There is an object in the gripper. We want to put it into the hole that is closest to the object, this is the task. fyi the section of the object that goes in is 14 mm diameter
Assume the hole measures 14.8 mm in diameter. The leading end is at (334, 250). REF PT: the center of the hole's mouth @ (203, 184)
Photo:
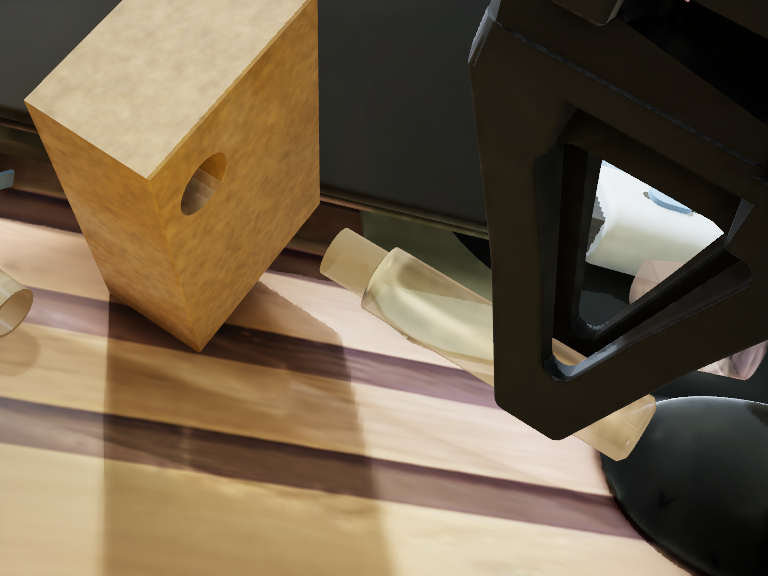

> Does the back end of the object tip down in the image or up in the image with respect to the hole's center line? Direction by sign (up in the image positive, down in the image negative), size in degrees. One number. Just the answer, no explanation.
1

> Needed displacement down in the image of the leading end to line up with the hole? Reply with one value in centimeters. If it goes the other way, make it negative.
0.28

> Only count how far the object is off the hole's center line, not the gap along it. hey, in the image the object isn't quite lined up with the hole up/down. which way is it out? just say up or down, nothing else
up

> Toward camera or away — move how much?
2.4 mm toward the camera.
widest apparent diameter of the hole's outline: 73 px
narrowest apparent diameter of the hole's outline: 27 px
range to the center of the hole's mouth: 22.6 cm
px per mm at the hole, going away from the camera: 1.9
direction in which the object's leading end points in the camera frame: [-0.84, -0.50, 0.20]
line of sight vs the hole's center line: 68 degrees
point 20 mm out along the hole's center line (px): (283, 235)
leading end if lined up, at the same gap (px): (324, 260)
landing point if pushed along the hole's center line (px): (214, 175)
